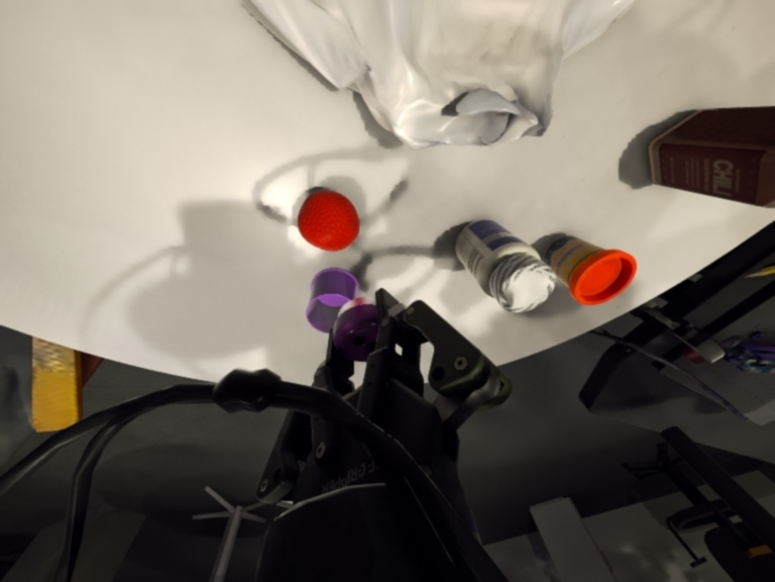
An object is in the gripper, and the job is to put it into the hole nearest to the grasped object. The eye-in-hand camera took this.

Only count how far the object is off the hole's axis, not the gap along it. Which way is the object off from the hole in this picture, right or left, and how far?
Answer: Right, 25 mm
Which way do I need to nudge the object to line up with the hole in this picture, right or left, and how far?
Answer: Left, 25 mm
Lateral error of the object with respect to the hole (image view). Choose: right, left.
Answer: Right
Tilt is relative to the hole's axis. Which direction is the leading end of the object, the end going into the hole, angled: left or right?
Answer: left
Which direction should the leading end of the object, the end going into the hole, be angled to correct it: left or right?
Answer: right
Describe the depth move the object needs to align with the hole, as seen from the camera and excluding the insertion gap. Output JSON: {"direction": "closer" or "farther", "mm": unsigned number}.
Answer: {"direction": "farther", "mm": 15}
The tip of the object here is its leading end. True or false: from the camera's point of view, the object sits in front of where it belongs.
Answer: True
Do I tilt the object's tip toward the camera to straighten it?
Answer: No.
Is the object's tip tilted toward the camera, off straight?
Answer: Yes.
